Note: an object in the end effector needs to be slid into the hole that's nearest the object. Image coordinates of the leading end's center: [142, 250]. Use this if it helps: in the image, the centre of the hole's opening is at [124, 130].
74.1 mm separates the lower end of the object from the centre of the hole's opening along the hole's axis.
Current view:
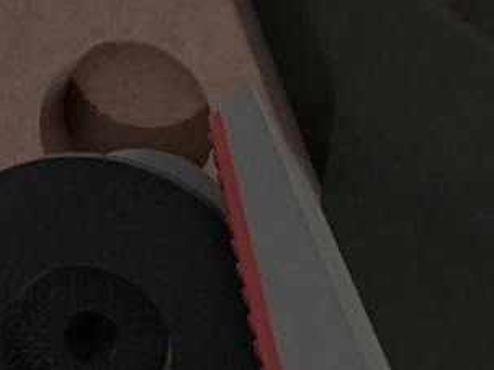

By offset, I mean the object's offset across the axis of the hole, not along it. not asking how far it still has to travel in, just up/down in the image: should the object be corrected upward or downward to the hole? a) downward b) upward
b
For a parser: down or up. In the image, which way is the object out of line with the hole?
down
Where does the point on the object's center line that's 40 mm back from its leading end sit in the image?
[91, 336]
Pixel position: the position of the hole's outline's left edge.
[39, 126]
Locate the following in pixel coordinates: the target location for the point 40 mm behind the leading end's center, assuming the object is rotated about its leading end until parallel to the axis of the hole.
[90, 336]
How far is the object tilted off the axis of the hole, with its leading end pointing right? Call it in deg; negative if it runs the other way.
0
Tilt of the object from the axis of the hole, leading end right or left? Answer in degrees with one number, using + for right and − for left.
0
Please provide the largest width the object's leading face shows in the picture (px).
208 px
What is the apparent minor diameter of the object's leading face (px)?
195 px
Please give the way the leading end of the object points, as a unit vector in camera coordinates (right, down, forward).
[0.21, -0.33, 0.92]
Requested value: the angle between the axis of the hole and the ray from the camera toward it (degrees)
16 deg
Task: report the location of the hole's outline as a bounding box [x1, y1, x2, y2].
[39, 40, 212, 215]
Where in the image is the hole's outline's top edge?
[125, 40]
